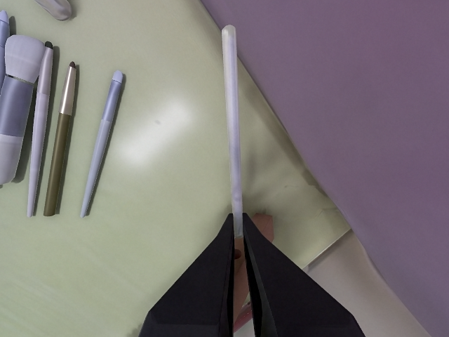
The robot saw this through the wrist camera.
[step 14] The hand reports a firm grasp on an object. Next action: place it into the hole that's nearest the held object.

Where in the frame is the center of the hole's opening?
(234, 253)
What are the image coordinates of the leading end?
(238, 236)
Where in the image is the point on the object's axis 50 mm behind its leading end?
(235, 174)
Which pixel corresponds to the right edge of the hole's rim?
(241, 253)
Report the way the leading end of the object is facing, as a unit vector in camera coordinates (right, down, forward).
[0.07, 0.95, 0.29]
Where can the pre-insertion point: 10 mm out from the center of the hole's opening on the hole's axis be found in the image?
(233, 242)
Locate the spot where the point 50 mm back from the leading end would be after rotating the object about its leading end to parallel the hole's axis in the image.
(231, 172)
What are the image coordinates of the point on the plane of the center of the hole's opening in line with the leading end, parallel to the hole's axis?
(240, 253)
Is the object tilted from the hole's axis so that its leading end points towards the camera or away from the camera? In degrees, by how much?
away, 7 deg
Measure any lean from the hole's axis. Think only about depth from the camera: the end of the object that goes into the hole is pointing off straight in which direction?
Away from the camera
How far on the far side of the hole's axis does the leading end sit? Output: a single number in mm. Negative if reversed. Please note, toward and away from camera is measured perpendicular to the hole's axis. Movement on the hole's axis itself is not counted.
-0.6
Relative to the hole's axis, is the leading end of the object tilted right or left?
left
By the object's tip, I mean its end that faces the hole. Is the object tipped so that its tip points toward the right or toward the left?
Its tip points toward the left.
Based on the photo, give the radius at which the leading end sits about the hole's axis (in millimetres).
4.7 mm
